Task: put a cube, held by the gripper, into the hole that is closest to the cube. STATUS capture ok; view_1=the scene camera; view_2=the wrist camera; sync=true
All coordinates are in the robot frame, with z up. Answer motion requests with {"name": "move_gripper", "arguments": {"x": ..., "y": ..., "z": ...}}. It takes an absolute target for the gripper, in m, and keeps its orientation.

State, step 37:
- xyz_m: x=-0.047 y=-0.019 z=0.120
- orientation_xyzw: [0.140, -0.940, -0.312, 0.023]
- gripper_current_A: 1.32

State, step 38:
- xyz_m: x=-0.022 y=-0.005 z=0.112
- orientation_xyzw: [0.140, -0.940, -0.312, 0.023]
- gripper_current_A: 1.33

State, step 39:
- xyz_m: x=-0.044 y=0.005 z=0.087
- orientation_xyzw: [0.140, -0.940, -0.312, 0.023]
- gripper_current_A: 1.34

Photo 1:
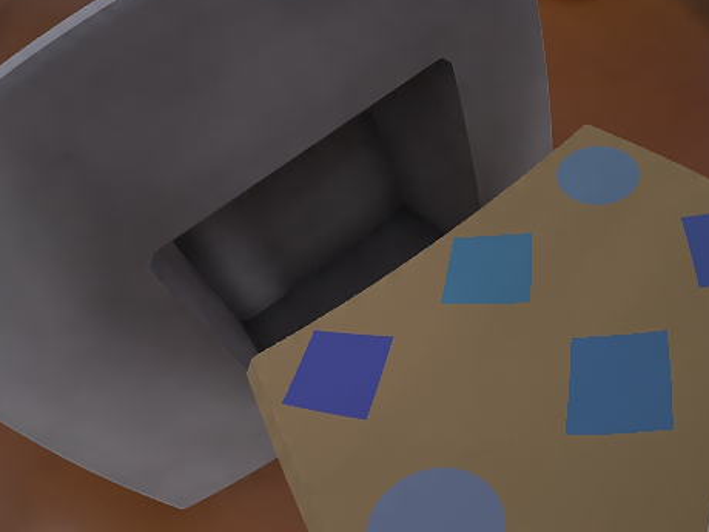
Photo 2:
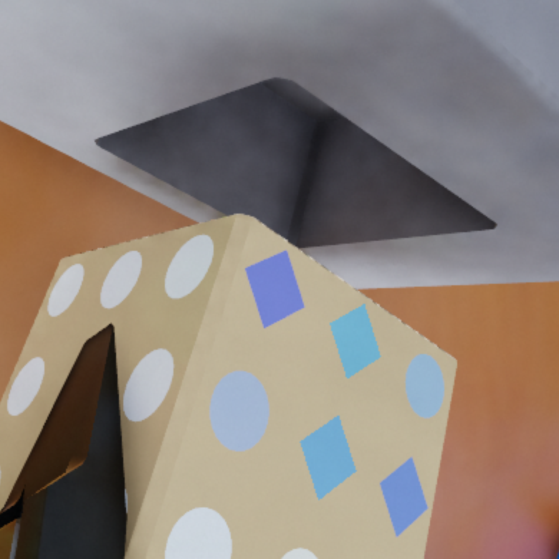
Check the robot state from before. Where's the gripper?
x=-0.044 y=0.005 z=0.087
